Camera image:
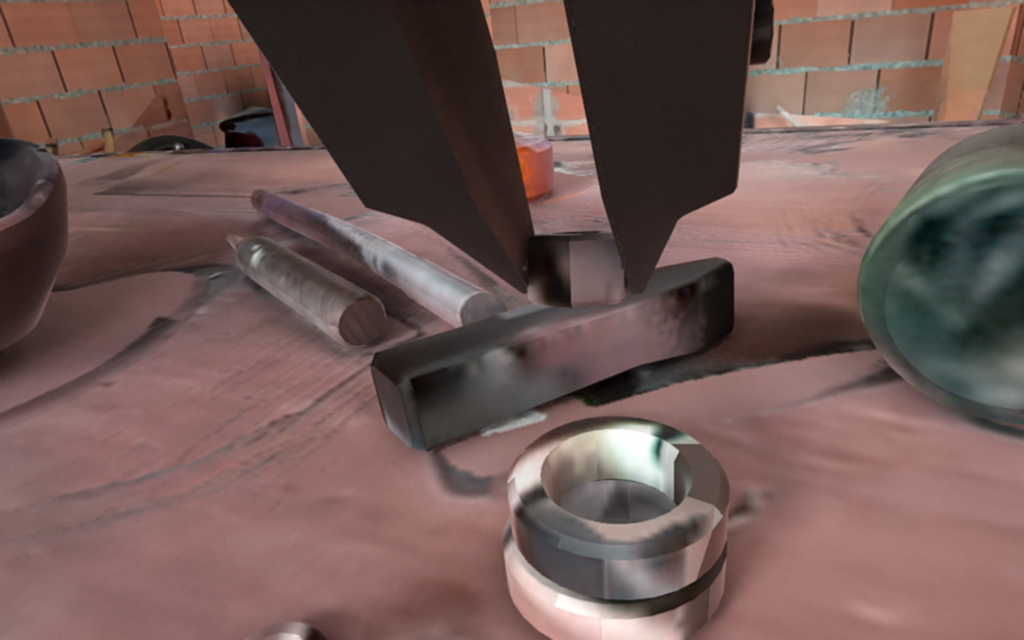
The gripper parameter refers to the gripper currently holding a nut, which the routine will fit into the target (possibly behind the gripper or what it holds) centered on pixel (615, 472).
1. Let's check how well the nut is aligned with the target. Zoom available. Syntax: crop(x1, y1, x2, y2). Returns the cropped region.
crop(360, 100, 900, 640)
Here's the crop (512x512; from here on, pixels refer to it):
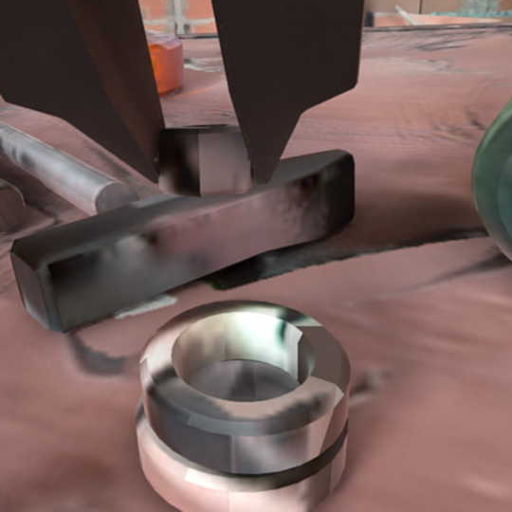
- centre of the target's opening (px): [242, 352]
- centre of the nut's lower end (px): [207, 190]
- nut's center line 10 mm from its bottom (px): [206, 125]
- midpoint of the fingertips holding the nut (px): [212, 165]
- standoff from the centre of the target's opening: 33.9 mm
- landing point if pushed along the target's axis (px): [217, 364]
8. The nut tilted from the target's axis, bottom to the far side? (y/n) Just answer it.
no
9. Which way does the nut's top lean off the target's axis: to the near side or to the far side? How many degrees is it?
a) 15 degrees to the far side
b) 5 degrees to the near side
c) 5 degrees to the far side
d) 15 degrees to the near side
a
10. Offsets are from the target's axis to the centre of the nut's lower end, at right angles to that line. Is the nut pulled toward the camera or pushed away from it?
pulled
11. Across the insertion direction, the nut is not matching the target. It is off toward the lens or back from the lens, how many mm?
Toward the lens, 3.1 mm.
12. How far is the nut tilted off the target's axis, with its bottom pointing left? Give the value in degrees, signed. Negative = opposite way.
1
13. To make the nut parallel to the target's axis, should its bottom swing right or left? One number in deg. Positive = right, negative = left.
1
